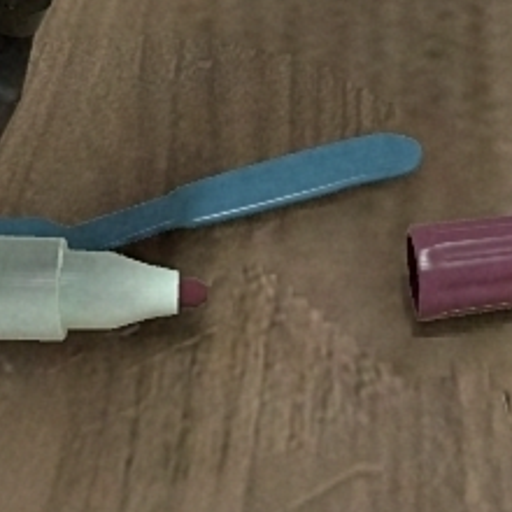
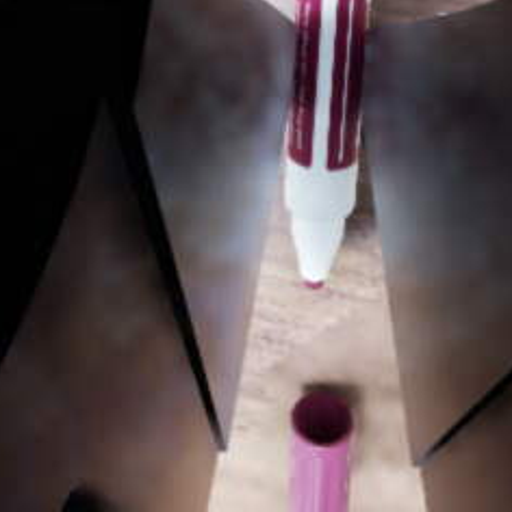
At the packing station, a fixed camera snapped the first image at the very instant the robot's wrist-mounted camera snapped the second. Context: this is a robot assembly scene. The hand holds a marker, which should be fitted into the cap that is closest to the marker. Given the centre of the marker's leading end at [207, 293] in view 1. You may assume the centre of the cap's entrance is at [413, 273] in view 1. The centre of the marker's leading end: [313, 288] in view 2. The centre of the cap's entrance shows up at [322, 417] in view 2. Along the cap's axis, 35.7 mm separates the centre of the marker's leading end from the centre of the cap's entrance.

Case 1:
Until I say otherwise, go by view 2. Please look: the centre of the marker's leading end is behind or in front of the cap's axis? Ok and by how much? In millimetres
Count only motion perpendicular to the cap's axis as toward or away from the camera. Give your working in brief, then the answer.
View 2: leading end at [313, 288], cap at [322, 417]
View 1: leading end at [207, 293], cap at [413, 273]
Let g be the gap along the axis, d the offset away from view 2's camera, and s the offset to the right in view 2
s ≈ -4.2 mm
In view 2 it looks 23.2 mm out along the axis: 0.77 g + 0.64 d + 0.01 s = 23.2
In view 1 it looks 34.6 mm out along the axis: 0.99 g + 0.08 d + 0.07 s = 34.6
Solving: g = 35.8 mm, d = -6.7 mm
So: 6.7 mm in front

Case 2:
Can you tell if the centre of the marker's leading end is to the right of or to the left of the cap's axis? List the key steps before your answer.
Leading end at [313, 288], cap at [322, 417]
Gap along the axis ≈ 35.7 mm
Pushed straight in, it lands at [304, 439]
Its miss has a component of 16.5 px to the left
Scale that way ≈ 3.95 px/mm
Offset = 16.5 / 3.95 = 4.2 mm
So: left

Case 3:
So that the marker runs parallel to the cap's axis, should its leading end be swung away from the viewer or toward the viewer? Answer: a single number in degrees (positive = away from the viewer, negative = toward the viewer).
-12

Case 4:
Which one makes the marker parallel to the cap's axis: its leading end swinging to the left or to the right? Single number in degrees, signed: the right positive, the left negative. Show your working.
Leading end at [313, 288]
50 mm back along its center line: [326, 100]
If it were straight, that would be at [324, 89]
The difference has a component of 2.9 px to the right
At about 3.99 px/mm, that's 2.9 / 3.99 = 0.7 mm
Its tail end leans asin(0.7 / 50) = 1° that way, so its leading end points to the left
So: 1
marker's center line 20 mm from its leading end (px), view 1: [88, 290]
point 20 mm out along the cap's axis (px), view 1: [299, 288]
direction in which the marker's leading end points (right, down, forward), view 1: [1.00, 0.02, 0.07]
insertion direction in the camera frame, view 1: [0.99, -0.12, -0.09]
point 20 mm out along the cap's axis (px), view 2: [326, 336]
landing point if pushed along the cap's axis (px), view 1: [417, 266]

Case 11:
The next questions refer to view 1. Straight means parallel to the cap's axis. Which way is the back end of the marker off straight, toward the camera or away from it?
Toward the camera, by 9°.

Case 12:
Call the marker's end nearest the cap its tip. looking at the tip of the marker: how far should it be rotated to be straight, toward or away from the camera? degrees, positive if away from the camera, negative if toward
-9°
